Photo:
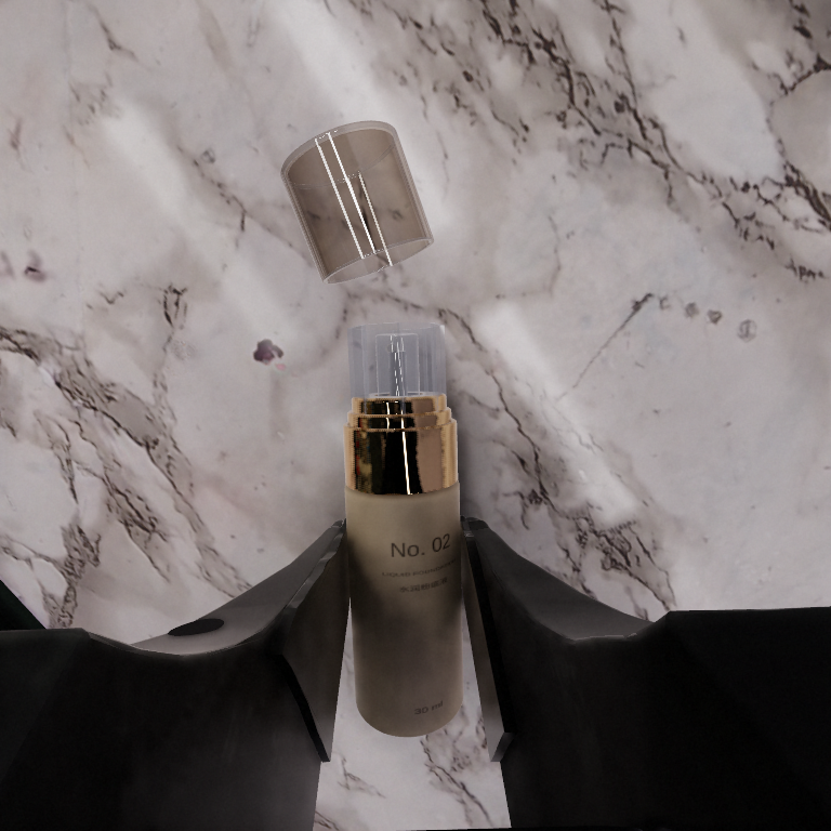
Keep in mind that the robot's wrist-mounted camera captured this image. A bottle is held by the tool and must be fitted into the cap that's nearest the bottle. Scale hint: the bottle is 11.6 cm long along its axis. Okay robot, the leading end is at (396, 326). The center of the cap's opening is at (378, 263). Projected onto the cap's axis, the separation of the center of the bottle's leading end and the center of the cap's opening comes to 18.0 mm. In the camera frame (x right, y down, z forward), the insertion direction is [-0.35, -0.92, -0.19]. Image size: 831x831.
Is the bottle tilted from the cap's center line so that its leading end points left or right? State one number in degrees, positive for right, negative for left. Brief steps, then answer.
Leading end at (396, 326)
50 mm back along its center line: (402, 495)
If it were straight, that would be at (453, 480)
The difference has a component of 52.3 px left
At about 3.27 px/mm, that's 52.3 / 3.27 = 16.0 mm
Its back end leans asin(16.0 / 50) = 19° that way, so its leading end points right
Answer: 19
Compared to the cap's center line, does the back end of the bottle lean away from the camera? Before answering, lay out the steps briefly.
If it were straight, the bottle would be seen about 90° from end-on
It's seen about 85° from end-on
Its back end leans 90 - 85 = 5° toward the camera, so its leading end points away from the camera
Answer: no
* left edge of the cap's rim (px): (327, 282)
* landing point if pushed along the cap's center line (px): (373, 265)
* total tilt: 19°
